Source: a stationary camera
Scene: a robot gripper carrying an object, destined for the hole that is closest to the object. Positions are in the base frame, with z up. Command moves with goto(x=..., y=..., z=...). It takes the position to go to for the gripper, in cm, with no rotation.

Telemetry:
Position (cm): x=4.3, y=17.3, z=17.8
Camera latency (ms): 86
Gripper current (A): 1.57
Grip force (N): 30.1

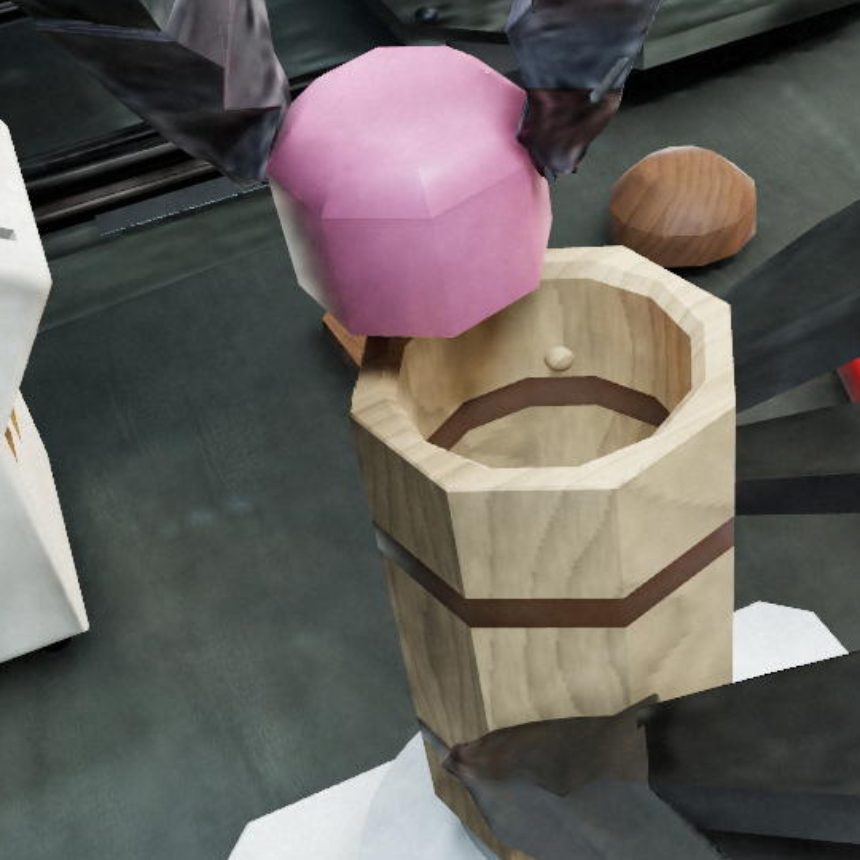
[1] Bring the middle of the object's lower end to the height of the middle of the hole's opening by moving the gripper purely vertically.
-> goto(x=4.3, y=17.3, z=17.2)
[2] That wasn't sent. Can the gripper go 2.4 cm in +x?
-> goto(x=6.7, y=17.3, z=17.8)
